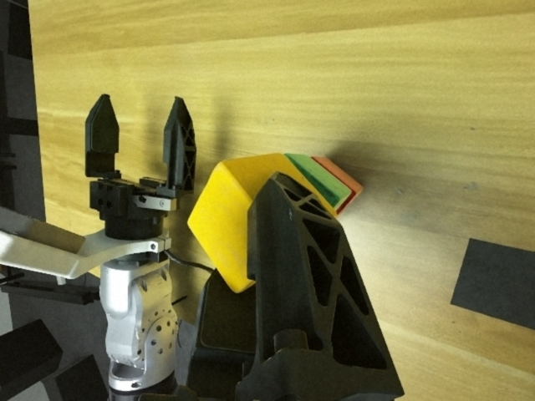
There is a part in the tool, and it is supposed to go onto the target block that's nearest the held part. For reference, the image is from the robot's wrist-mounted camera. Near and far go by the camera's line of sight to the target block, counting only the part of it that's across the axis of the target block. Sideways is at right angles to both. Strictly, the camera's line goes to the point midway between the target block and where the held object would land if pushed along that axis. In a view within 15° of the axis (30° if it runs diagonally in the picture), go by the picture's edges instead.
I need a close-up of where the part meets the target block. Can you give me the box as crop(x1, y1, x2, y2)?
crop(110, 60, 360, 310)
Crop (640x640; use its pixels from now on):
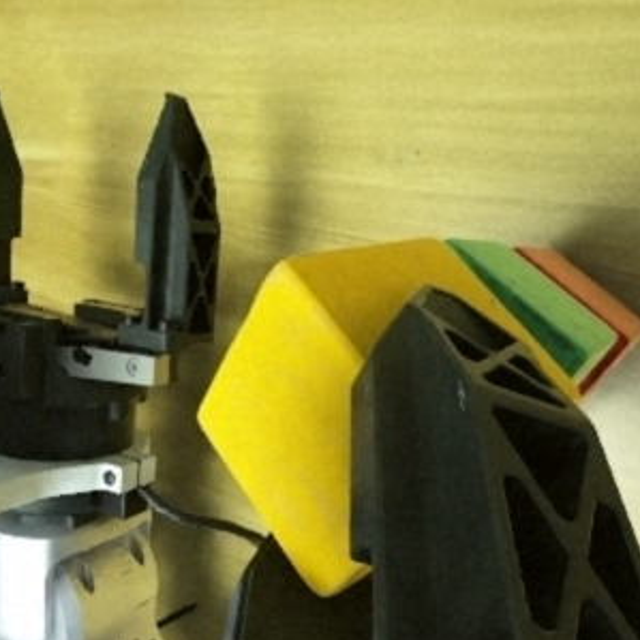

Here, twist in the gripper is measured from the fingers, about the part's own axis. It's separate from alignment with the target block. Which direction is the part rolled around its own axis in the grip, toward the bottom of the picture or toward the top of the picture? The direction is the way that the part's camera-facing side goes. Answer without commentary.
Down

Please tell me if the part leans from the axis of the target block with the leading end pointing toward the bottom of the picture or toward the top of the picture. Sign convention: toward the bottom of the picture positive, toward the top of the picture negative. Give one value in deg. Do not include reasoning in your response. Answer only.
-1

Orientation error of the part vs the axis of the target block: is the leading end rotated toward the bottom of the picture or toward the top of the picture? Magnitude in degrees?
Up, 1 deg

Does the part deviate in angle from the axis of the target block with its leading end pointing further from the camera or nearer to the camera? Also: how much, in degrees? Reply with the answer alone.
Nearer, 14 deg

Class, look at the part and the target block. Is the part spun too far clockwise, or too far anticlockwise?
clockwise

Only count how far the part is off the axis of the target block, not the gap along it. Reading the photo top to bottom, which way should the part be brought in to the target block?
Toward the top

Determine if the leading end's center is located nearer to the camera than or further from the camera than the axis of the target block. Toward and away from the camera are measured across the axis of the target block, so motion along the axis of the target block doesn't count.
Nearer

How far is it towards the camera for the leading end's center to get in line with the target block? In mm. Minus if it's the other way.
-4
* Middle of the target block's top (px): (457, 365)
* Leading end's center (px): (450, 377)
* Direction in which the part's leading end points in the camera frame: [0.63, -0.22, 0.74]
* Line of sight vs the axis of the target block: 24 deg
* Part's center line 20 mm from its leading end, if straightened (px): (404, 396)
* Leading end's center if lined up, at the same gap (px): (431, 375)
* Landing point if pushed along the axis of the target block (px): (475, 367)
